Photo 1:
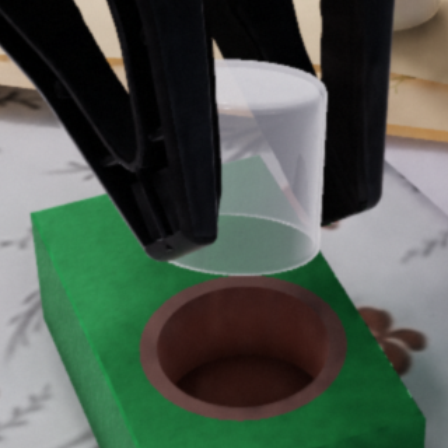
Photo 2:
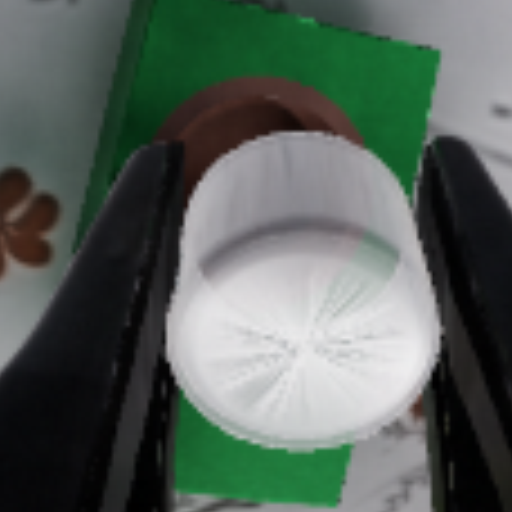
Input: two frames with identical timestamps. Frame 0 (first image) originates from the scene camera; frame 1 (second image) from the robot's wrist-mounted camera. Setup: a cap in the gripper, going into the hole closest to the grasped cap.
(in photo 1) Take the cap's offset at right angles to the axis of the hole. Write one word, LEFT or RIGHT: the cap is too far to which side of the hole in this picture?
LEFT

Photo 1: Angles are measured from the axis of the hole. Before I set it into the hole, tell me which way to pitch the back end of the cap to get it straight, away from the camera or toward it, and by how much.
Toward the camera by 19.9°

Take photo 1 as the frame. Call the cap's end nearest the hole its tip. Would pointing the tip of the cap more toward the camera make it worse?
Yes

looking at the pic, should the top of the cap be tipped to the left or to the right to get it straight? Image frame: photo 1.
left

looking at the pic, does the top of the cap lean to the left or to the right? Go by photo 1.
right

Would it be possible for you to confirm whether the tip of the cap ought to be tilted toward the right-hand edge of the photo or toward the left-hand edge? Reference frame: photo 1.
It ought to be tilted toward the right-hand edge.

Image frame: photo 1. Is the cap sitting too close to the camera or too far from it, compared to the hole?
Too far

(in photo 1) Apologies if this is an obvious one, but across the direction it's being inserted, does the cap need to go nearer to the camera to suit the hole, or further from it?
nearer

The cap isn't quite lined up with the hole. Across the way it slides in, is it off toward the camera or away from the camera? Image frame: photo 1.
away
